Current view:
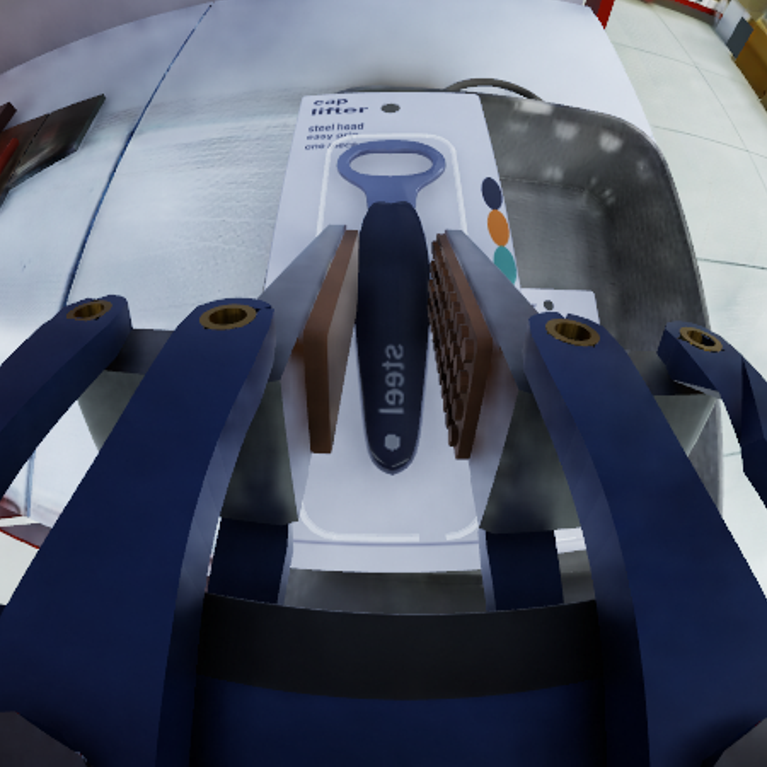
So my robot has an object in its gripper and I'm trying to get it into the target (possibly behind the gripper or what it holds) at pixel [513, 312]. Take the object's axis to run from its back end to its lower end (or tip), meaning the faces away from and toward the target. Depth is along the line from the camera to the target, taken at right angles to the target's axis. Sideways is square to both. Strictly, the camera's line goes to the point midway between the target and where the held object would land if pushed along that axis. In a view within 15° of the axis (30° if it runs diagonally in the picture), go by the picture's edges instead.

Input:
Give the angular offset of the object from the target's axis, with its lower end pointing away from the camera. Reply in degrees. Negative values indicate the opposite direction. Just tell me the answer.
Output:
-4
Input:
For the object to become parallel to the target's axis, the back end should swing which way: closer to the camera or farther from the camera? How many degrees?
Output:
closer, 4°
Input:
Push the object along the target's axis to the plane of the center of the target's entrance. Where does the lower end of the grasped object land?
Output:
(393, 342)
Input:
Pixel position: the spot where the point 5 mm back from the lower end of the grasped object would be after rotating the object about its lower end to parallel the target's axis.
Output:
(391, 249)
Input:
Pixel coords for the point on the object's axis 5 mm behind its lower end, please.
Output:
(391, 248)
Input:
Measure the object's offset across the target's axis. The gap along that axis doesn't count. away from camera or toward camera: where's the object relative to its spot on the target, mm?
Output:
toward camera, 34.3 mm
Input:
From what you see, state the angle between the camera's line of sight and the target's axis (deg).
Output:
27°
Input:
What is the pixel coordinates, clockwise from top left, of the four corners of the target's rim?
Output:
(321, 89), (649, 127), (707, 616), (228, 620)
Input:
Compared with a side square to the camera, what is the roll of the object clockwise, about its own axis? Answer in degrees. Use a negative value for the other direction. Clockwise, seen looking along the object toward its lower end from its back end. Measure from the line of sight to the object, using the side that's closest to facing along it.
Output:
0
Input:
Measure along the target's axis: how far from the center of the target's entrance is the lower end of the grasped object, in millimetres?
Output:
74.3 mm
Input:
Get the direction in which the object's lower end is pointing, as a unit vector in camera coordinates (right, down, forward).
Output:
[0.03, 0.41, 0.91]
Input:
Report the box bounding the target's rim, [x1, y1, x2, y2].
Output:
[228, 89, 707, 620]
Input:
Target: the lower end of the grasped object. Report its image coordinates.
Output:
(391, 258)
